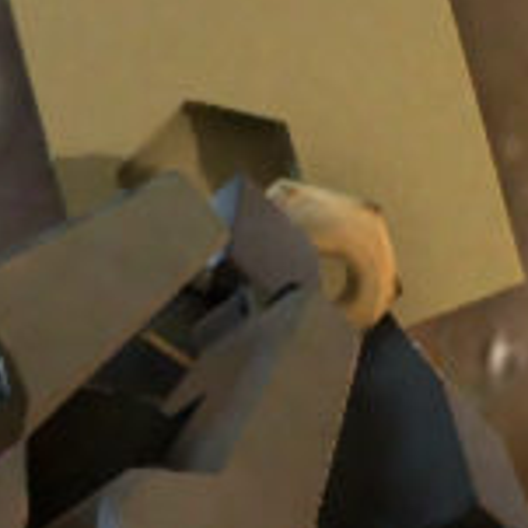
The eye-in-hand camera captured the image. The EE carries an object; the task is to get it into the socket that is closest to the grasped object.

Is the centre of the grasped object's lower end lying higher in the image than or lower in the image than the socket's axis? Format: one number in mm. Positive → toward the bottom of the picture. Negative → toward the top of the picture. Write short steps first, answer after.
Leading end at (303, 261), socket at (215, 195)
Gap along the axis ≈ 8.6 mm
Pushed straight in, it lands at (291, 253)
Its miss has a component of 58.7 px toward the bottom of the picture
Scale that way ≈ 5.99 px/mm
Offset = 58.7 / 5.99 = 9.8 mm
Answer: 9.8
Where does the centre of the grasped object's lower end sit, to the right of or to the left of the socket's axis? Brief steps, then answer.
Leading end at (303, 261), socket at (215, 195)
Gap along the axis ≈ 8.6 mm
Pushed straight in, it lands at (291, 253)
Its miss has a component of 76.3 px right
Scale that way ≈ 5.99 px/mm
Offset = 76.3 / 5.99 = 12.7 mm
Answer: Right
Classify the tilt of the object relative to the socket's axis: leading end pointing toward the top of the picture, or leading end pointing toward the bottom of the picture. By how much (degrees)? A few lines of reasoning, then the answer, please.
Leading end at (303, 261)
10 mm back along its center line: (314, 274)
If it were straight, that would be at (317, 271)
The difference has a component of 3.1 px toward the bottom of the picture
At about 6.61 px/mm, that's 3.1 / 6.61 = 0.5 mm
Its rear end leans asin(0.5 / 10) = 3° that way, so its leading end points toward the top of the picture
Answer: 3 degrees up
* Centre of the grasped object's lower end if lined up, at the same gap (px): (222, 200)
